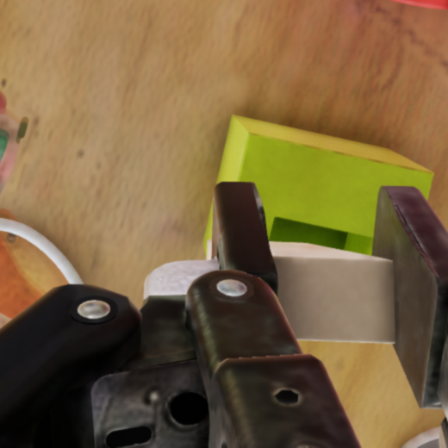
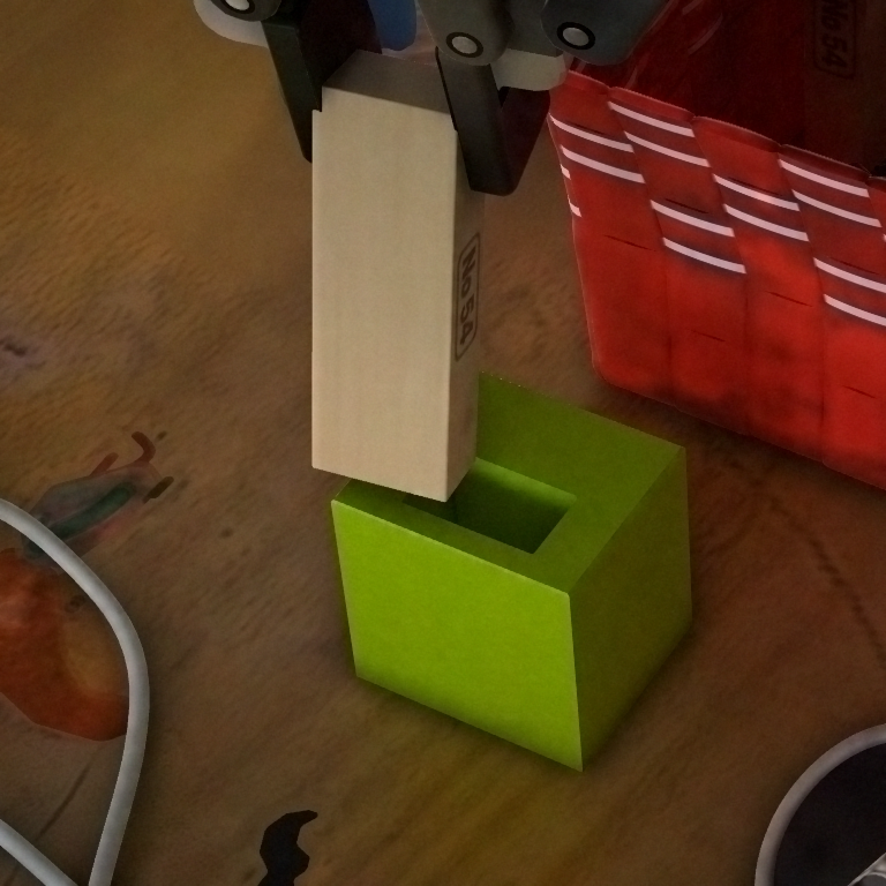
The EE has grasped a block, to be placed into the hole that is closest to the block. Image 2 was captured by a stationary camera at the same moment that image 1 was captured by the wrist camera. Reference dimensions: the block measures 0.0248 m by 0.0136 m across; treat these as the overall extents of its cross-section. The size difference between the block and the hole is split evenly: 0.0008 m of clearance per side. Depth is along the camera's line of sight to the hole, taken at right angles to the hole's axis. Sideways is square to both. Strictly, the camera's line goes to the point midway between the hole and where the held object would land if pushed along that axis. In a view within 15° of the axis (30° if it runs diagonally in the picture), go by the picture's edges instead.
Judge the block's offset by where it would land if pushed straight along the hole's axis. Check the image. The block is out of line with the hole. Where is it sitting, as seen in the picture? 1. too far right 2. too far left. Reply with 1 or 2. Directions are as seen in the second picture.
2
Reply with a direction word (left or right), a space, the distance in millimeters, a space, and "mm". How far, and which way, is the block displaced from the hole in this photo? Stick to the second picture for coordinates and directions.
left 15.5 mm
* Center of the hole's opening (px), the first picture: (318, 256)
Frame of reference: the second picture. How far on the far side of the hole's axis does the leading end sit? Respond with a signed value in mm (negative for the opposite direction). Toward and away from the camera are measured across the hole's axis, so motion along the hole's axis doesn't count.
+5.1
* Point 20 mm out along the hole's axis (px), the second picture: (481, 415)
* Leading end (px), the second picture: (394, 464)
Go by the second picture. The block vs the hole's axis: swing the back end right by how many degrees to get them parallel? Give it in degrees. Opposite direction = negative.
-6.5
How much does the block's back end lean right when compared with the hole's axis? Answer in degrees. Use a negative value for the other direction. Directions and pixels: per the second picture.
+6.5
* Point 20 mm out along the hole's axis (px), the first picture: (334, 278)
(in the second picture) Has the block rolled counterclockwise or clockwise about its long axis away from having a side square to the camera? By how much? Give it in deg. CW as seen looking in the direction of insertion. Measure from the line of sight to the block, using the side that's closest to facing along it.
Clockwise, 22.5°
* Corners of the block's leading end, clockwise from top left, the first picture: (207, 238), (307, 242), (306, 299), (205, 295)
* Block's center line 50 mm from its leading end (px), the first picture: (296, 286)
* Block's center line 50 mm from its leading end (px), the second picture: (398, 213)
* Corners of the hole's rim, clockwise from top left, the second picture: (447, 445), (578, 496), (532, 554), (400, 502)
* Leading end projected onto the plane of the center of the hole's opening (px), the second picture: (397, 488)
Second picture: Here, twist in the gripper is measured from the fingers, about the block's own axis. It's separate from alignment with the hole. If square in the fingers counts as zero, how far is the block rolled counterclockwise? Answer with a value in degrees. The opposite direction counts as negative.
-1.1
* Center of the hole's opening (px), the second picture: (489, 499)
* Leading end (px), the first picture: (256, 269)
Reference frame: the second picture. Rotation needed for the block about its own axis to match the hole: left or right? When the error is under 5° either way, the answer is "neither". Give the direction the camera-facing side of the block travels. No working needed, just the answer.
Left
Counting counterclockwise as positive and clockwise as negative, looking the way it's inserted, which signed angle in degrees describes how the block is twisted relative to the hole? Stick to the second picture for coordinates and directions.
9.9°
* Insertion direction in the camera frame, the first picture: [0.00, -0.10, 1.00]
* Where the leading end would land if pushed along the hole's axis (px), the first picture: (253, 263)
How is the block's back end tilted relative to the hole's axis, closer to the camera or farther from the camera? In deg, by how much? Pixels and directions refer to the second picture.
Farther, 9.1°
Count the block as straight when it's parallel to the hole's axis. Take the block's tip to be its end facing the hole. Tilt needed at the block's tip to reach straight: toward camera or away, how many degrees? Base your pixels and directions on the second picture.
Away, 9.1°
